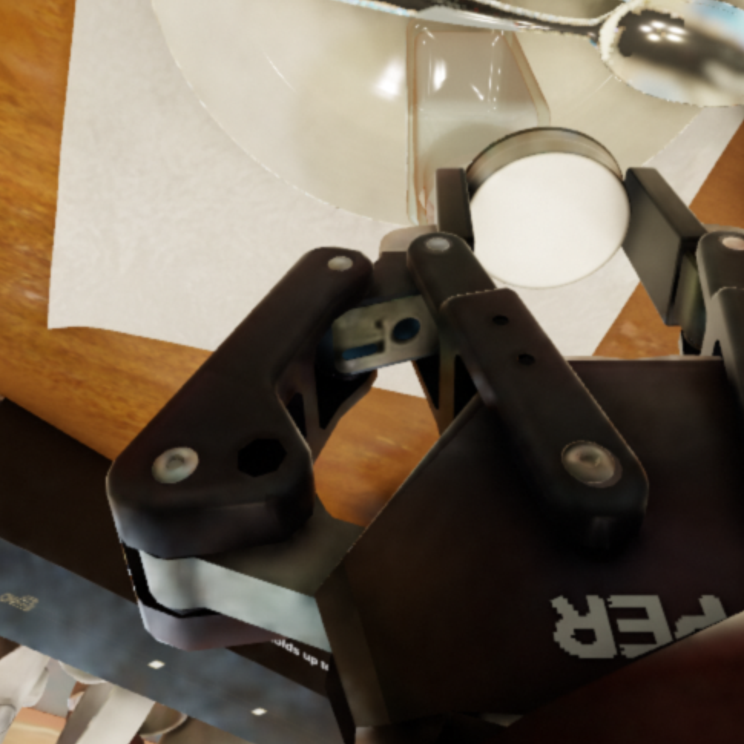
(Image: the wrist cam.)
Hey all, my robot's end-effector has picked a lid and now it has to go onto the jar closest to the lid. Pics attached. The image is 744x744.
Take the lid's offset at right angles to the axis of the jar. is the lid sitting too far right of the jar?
yes

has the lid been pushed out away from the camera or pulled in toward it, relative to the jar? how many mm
pulled in toward the camera, 3.4 mm

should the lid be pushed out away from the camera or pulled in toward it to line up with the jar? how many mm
pushed out away from the camera, 3.4 mm
